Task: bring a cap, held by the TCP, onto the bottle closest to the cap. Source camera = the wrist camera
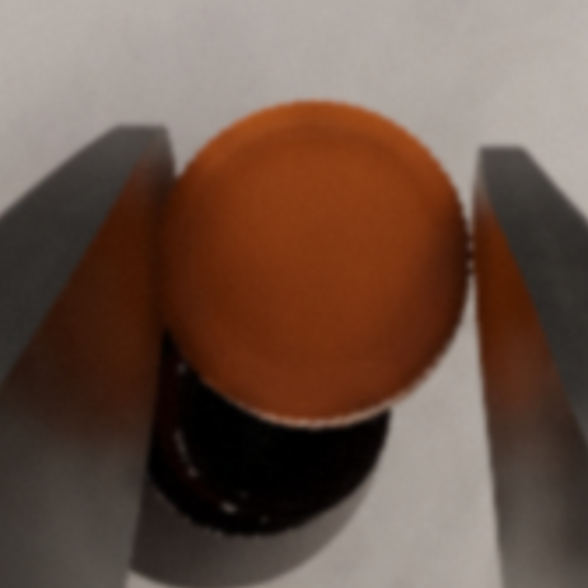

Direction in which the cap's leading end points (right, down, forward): [-0.01, 0.30, 0.96]
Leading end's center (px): [319, 271]
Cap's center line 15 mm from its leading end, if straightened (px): [362, 259]
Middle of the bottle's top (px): [286, 404]
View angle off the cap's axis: 6°
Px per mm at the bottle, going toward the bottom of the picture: 9.6
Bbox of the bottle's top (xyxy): [178, 292, 391, 521]

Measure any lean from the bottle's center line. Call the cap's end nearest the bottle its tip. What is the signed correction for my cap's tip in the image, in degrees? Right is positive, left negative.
-17°

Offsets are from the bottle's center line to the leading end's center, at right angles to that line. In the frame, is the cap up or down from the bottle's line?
It's up from the line in the frame.

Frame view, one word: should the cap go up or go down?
down

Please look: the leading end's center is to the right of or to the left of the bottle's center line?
Left

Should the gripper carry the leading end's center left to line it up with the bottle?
No
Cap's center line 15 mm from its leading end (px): [312, 256]
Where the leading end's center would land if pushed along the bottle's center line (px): [269, 285]
